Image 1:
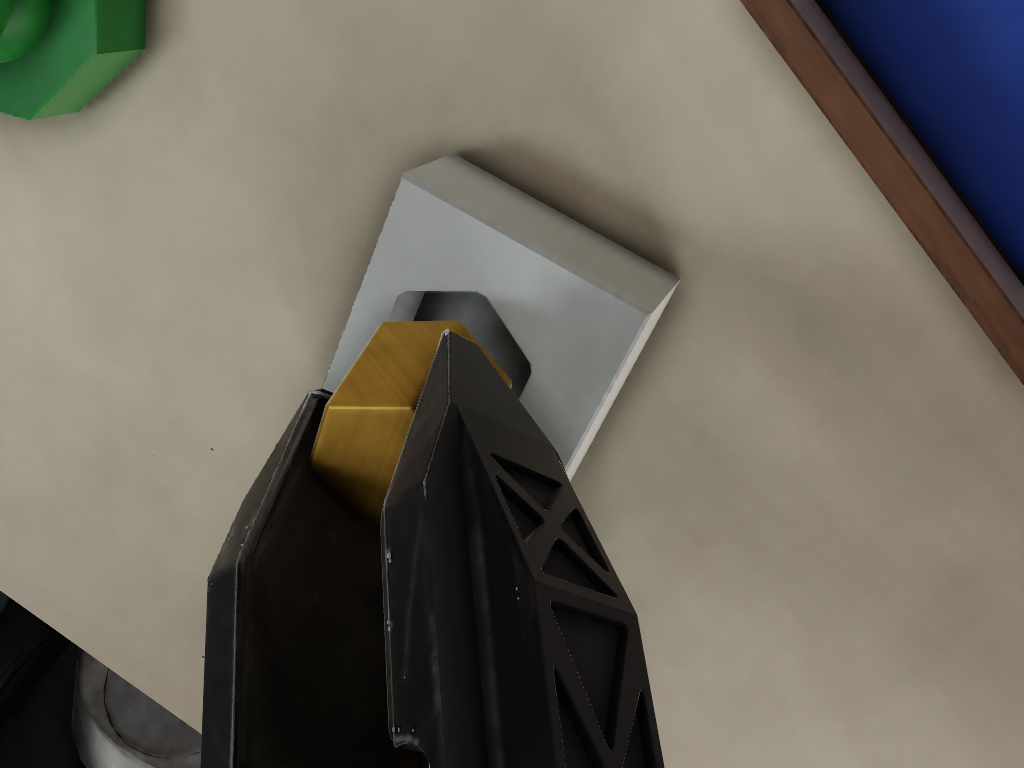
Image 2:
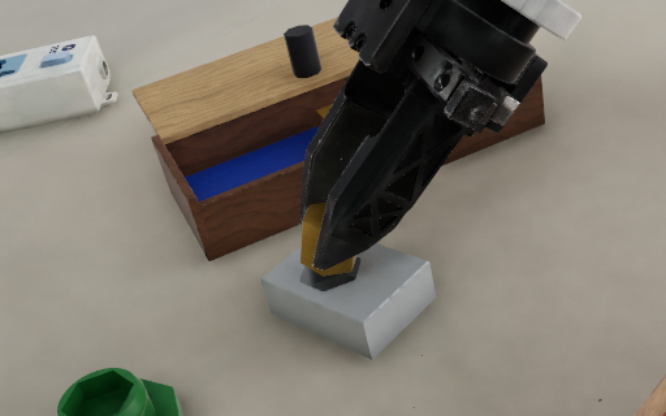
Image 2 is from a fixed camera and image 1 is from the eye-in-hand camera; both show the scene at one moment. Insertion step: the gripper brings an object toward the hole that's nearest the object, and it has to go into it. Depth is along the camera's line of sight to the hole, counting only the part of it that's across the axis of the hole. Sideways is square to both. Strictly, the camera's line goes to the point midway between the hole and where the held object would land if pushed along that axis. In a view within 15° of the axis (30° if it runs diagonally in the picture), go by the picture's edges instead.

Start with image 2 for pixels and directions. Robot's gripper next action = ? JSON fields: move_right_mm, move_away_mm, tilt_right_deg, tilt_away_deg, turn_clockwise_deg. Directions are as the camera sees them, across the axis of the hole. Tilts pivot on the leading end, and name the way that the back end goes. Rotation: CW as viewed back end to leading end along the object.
{"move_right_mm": -0.3, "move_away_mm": 0.0, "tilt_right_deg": -15, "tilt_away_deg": 2, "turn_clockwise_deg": 0}

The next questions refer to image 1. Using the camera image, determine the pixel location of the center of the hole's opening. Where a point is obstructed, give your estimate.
(449, 365)

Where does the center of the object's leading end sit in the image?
(436, 379)

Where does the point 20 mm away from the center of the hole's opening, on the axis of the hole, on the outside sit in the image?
(387, 417)

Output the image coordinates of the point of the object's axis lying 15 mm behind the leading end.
(400, 444)

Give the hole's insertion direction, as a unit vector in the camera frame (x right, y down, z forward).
[0.35, -0.34, 0.87]

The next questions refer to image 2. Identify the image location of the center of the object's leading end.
(328, 259)

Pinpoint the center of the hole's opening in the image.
(330, 270)

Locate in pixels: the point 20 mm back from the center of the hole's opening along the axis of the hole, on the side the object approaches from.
(319, 227)

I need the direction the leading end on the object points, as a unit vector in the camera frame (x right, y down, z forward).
[-0.06, 0.84, 0.54]

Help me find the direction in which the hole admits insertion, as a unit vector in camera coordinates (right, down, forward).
[0.20, 0.82, 0.54]

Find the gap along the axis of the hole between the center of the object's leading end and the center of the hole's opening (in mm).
4.8

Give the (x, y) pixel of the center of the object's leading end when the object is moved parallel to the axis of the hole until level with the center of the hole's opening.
(331, 269)

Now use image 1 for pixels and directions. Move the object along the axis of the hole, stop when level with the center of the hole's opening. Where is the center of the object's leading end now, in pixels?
(450, 367)

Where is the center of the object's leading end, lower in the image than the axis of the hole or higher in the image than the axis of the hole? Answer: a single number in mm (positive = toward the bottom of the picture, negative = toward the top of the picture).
0.3

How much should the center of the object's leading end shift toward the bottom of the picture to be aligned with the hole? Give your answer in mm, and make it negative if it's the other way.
-0.3
